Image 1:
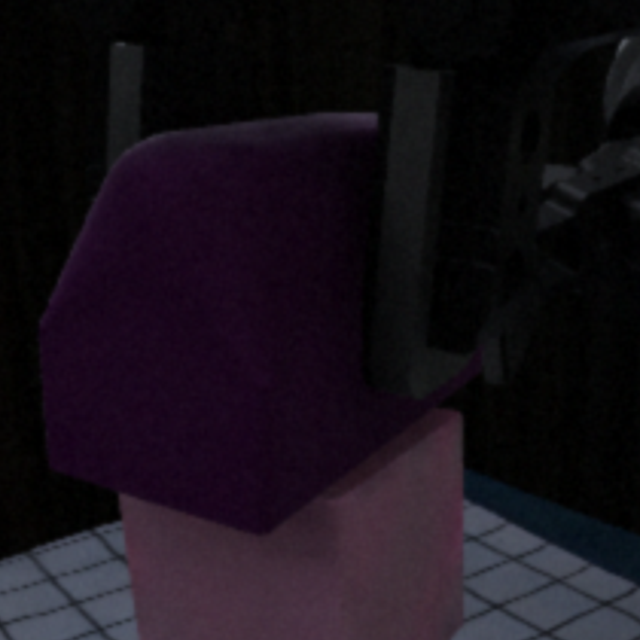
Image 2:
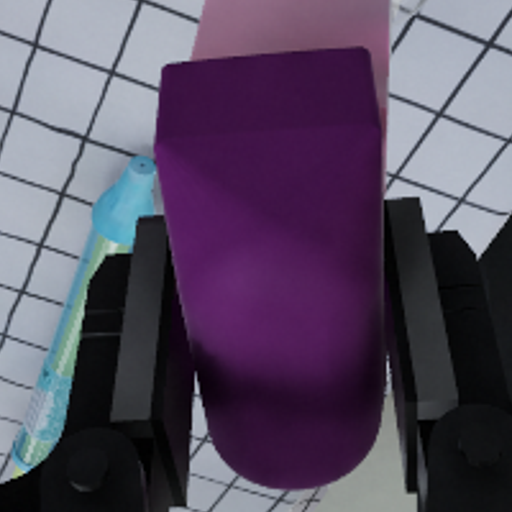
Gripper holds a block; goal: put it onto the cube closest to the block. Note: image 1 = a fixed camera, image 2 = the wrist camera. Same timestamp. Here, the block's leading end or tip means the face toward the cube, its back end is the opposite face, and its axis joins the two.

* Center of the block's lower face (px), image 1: x=288, y=413
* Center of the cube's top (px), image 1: x=293, y=430
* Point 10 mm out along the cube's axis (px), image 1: x=290, y=356
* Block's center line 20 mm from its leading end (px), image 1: x=294, y=265
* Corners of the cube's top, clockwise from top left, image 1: x=108, y=453, x=261, y=378, x=466, y=407, x=338, y=500
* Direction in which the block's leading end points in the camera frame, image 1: [-0.09, 0.94, 0.34]
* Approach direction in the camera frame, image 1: [0.00, 0.96, 0.29]
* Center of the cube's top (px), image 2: x=285, y=186
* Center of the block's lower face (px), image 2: x=280, y=196
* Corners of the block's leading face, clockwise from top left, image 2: x=158, y=59, x=370, y=44, x=377, y=306, x=209, y=316
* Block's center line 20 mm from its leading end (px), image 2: x=283, y=294
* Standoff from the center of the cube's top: 2.2 mm
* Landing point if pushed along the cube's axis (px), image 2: x=281, y=187
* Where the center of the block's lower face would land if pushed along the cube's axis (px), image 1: x=289, y=429
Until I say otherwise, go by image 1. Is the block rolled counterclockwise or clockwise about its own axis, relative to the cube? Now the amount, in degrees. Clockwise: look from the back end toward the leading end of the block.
2° counterclockwise
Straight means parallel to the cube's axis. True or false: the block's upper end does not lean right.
false
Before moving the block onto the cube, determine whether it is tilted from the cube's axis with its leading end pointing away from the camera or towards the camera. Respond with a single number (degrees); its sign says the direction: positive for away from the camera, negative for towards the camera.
+4
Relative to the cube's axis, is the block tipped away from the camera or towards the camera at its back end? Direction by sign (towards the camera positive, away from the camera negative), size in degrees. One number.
+4
